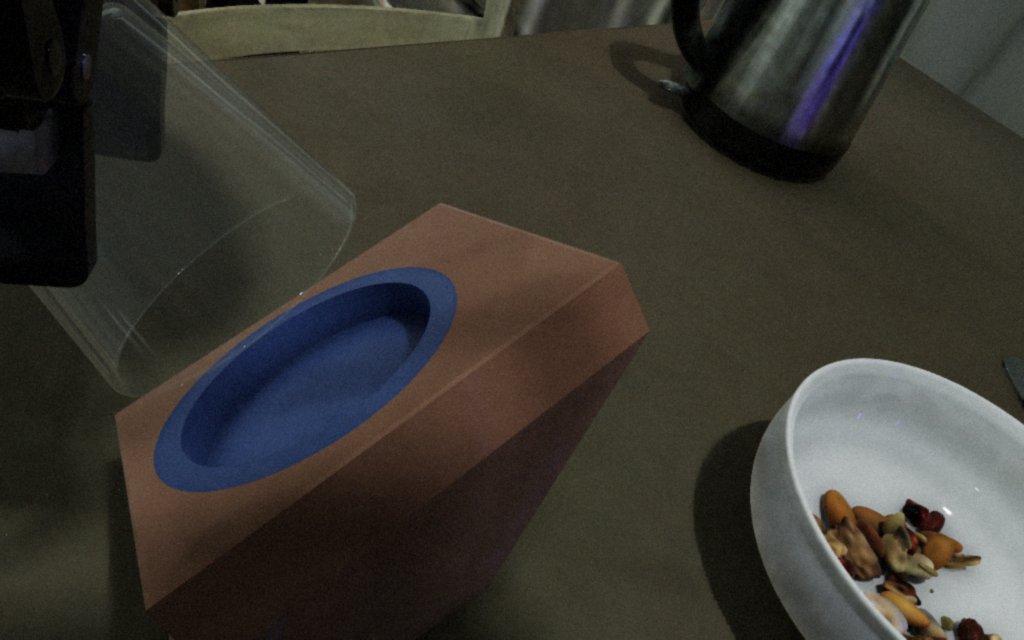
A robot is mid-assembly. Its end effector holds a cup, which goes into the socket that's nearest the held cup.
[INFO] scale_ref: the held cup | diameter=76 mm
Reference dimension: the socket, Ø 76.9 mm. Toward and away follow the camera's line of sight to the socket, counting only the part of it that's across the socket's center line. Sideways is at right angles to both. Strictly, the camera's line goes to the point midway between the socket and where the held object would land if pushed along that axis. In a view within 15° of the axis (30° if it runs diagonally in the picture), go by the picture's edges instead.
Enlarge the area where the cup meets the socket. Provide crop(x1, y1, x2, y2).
crop(30, 0, 580, 550)
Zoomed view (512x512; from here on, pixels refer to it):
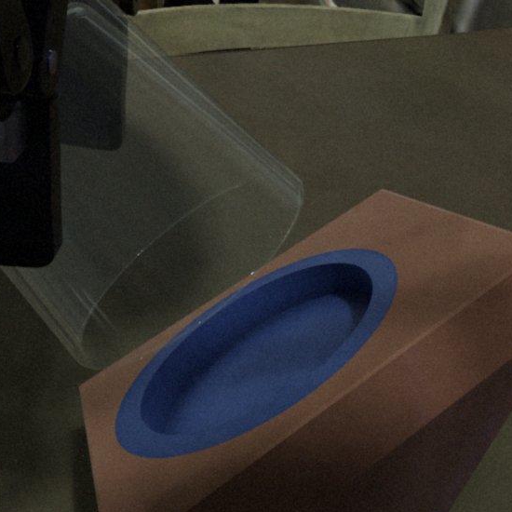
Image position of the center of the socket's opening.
(256, 339)
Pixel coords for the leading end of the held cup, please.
(190, 263)
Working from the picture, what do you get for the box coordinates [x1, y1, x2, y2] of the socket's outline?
[140, 263, 372, 434]
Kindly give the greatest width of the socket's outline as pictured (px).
269
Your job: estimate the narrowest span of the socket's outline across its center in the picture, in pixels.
104
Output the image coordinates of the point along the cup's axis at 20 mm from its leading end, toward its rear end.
(139, 208)
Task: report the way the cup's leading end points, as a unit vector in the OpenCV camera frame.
[0.48, 0.69, 0.55]
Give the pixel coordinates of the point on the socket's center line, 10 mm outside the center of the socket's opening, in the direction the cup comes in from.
(238, 313)
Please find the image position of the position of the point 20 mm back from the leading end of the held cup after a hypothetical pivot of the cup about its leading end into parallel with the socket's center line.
(147, 202)
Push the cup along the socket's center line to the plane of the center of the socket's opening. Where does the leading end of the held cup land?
(249, 347)
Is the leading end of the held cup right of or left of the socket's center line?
left
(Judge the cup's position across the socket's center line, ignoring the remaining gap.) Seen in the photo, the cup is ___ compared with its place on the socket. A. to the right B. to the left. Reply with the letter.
B
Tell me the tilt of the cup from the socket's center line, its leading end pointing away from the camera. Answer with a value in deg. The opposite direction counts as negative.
4
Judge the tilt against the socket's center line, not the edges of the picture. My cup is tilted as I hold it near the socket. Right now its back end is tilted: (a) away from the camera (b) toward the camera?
b
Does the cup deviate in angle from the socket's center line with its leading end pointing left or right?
right
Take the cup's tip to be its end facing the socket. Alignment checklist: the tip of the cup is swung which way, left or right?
right
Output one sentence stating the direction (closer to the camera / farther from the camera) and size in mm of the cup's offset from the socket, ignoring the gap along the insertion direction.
The cup is 1.8 mm closer to the camera.
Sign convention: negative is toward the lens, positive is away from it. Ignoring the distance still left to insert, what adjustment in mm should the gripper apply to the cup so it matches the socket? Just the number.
1.8
